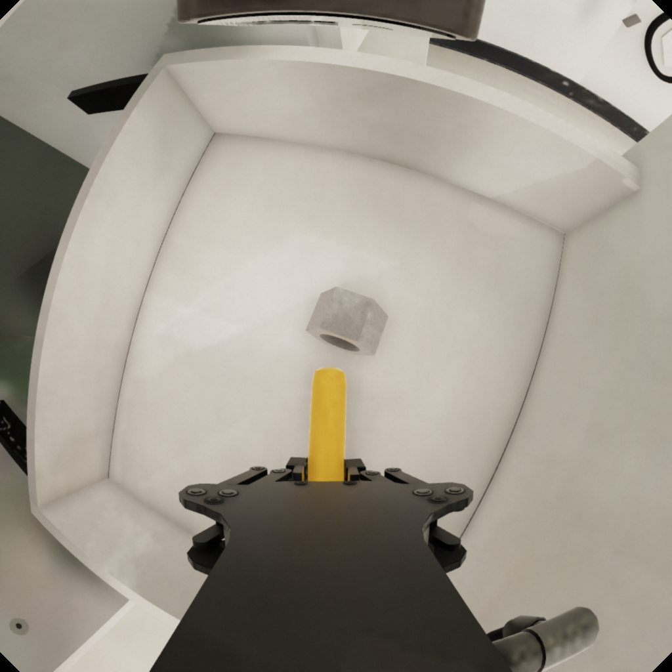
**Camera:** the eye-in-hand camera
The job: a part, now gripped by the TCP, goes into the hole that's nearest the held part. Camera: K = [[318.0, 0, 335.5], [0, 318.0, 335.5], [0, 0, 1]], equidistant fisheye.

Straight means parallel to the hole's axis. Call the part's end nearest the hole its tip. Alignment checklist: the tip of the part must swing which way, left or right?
right
